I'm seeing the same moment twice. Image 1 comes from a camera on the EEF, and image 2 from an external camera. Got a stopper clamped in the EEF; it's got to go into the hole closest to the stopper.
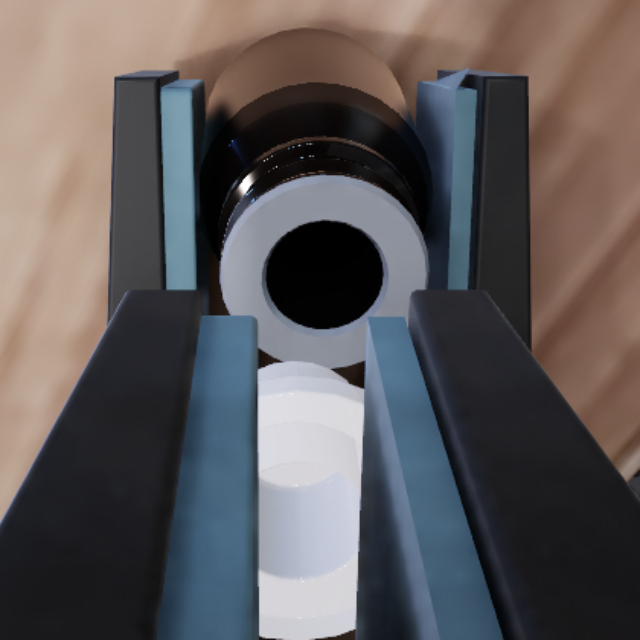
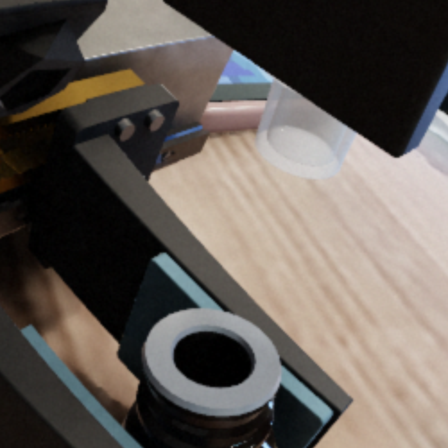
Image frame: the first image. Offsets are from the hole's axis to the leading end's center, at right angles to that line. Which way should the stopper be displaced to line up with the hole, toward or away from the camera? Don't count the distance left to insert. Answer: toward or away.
away

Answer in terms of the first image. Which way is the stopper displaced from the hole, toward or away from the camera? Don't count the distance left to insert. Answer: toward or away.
toward

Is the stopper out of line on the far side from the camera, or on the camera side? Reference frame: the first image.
On the camera side, 3.1 mm.

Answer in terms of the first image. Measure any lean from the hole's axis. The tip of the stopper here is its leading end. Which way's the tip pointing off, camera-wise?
Away from the camera.

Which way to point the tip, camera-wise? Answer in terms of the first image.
Toward the camera.

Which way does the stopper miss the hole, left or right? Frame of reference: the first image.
left

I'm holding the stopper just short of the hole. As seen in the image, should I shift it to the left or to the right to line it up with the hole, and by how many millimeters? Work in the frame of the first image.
To the right, 3.6 mm
